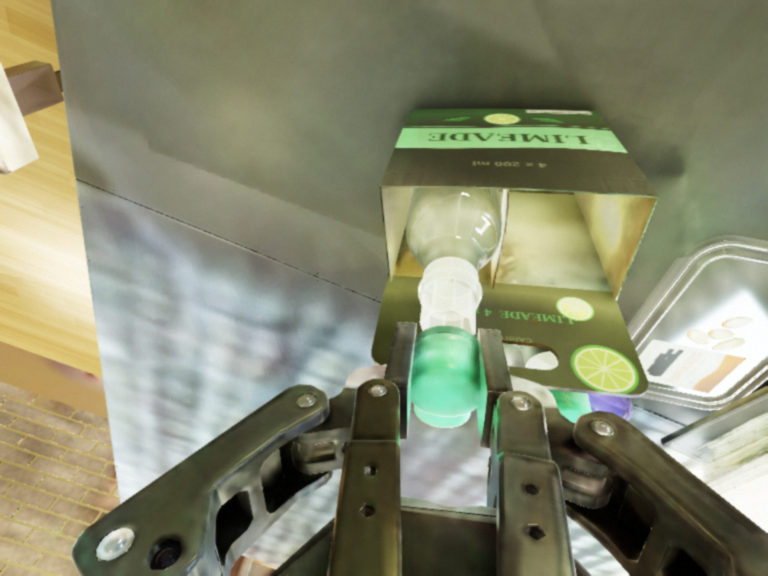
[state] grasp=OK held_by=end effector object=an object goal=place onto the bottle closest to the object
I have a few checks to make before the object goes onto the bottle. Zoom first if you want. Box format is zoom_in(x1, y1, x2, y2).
zoom_in(360, 260, 510, 410)
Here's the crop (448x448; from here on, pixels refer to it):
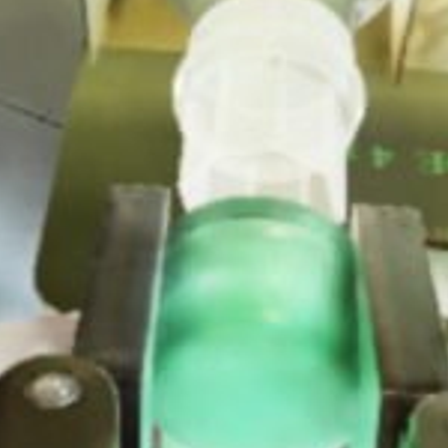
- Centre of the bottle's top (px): (262, 203)
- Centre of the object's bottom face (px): (257, 268)
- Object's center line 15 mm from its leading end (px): (253, 365)
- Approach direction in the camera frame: [0.16, -0.64, 0.75]
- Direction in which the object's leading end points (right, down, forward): [0.15, -0.62, 0.77]
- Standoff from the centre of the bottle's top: 6 mm
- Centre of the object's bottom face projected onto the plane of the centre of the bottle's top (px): (259, 233)
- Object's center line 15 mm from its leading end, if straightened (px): (252, 366)
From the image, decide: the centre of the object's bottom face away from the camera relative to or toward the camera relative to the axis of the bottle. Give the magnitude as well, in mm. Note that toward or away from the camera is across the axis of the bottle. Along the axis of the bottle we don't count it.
Away, 5 mm
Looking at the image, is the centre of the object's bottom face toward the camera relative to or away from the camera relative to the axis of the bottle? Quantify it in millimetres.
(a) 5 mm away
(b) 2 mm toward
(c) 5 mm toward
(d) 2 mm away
a
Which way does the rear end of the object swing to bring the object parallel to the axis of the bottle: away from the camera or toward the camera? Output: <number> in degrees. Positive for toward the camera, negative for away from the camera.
-1
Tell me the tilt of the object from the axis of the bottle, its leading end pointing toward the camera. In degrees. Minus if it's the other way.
-1
